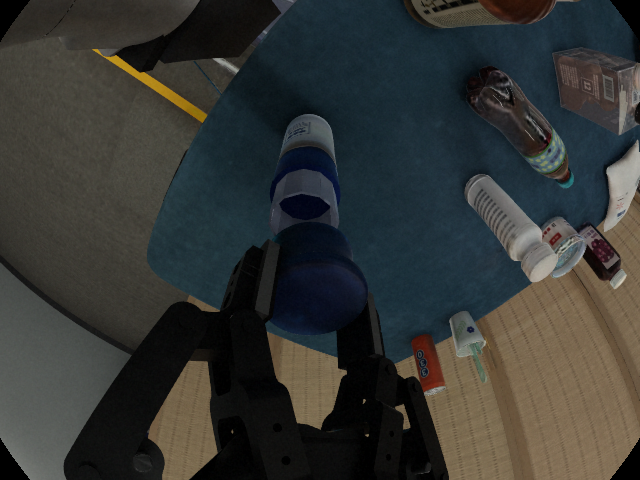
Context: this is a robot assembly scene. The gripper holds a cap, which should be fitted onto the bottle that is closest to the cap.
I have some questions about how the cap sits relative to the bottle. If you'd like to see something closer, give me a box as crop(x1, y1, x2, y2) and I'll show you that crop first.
crop(190, 140, 410, 360)
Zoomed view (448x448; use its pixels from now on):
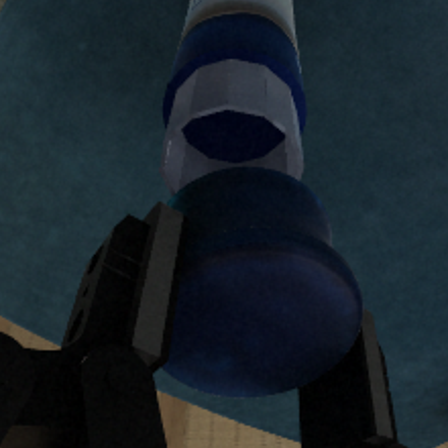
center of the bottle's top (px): (231, 168)
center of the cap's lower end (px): (242, 244)
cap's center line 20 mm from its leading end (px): (249, 296)
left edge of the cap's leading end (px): (152, 246)
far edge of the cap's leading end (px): (241, 310)
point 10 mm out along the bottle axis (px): (230, 191)
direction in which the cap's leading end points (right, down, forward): [-0.12, -0.53, 0.84]
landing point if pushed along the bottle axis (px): (243, 201)
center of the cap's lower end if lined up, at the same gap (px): (229, 211)
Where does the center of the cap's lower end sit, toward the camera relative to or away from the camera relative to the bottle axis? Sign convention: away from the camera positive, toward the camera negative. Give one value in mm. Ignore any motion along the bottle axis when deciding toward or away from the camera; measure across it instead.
11
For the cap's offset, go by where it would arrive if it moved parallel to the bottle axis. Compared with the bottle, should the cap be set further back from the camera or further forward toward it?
Further forward
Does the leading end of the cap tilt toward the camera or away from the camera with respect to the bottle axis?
away
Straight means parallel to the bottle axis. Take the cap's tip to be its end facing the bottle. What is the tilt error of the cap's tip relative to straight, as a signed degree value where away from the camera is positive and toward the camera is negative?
+7.8°
